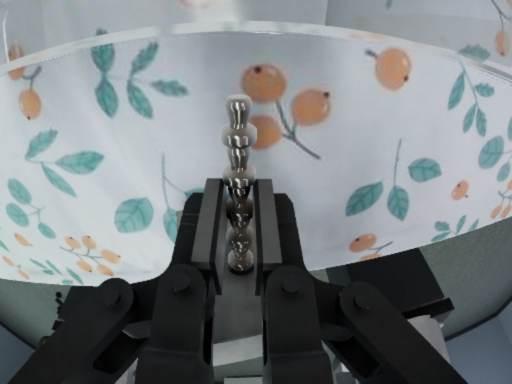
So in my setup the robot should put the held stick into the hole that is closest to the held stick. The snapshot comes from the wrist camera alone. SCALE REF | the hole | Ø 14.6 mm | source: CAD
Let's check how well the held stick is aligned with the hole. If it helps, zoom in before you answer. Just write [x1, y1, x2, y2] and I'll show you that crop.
[190, 170, 310, 290]
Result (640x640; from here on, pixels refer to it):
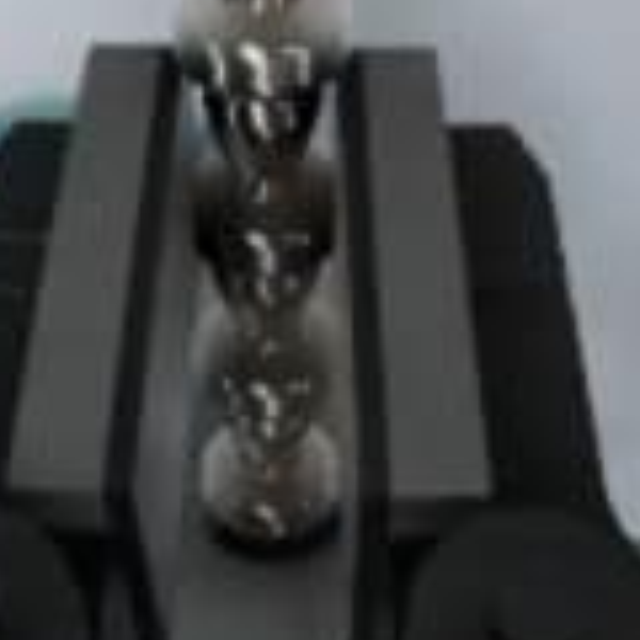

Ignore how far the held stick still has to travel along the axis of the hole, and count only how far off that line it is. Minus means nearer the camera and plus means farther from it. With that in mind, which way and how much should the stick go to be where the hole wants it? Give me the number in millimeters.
+2 mm

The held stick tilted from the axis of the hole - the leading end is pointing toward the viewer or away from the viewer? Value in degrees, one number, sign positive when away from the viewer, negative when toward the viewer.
0.8

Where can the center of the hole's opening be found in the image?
(272, 501)

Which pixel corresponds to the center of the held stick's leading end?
(271, 493)

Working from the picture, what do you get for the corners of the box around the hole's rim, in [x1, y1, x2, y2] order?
[195, 443, 350, 563]

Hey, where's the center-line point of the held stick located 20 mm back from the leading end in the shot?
(267, 342)

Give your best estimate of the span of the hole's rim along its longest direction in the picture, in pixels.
155

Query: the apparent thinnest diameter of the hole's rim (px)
120

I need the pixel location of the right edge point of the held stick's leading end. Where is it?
(336, 491)

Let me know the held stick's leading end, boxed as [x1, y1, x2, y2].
[206, 444, 336, 546]

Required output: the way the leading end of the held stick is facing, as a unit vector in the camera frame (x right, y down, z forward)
[-0.03, 0.81, 0.59]

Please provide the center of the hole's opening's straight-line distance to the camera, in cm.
12.8 cm

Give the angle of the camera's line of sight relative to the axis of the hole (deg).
38.3

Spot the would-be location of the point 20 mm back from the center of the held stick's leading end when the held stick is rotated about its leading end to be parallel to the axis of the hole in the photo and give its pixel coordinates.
(267, 339)

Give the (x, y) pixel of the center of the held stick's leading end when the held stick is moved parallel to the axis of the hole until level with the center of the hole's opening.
(272, 514)

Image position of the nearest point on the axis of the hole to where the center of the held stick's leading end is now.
(272, 480)
